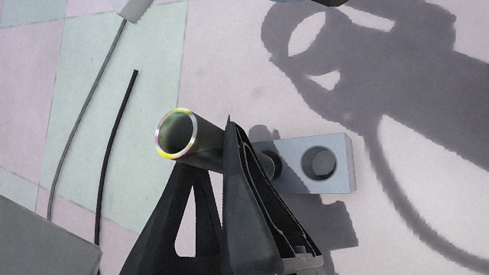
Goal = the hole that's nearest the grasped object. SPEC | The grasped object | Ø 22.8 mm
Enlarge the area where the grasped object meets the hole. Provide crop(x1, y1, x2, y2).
crop(190, 120, 300, 230)
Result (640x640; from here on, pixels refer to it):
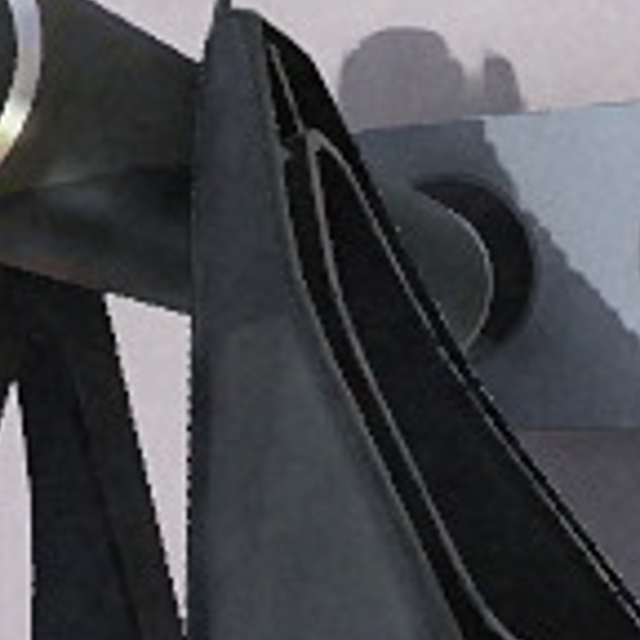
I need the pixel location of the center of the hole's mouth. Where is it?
(447, 269)
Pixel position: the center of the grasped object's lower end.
(408, 287)
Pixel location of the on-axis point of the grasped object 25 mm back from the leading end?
(329, 252)
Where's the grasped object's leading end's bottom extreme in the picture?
(400, 375)
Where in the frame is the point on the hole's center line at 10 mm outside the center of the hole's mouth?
(416, 267)
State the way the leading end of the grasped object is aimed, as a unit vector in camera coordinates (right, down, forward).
[0.42, 0.26, 0.87]
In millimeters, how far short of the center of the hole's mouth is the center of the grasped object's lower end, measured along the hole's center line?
6.5 mm
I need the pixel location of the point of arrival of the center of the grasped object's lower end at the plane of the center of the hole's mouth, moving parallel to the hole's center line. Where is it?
(429, 287)
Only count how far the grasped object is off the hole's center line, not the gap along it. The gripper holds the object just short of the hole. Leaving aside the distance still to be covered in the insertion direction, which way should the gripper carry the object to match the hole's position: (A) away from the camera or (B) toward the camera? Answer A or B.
B
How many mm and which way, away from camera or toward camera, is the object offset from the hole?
2.5 mm away from the camera.
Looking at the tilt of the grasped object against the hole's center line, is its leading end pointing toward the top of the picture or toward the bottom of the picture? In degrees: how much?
down, 8°
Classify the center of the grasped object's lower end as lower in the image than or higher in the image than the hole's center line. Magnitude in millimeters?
lower, 2.5 mm
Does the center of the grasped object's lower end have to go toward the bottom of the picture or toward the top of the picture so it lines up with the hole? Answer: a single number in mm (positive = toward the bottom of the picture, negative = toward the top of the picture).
-2.5
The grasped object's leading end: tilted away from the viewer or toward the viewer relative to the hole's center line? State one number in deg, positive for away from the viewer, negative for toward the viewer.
+2
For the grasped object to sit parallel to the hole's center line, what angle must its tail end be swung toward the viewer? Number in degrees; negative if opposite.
-2
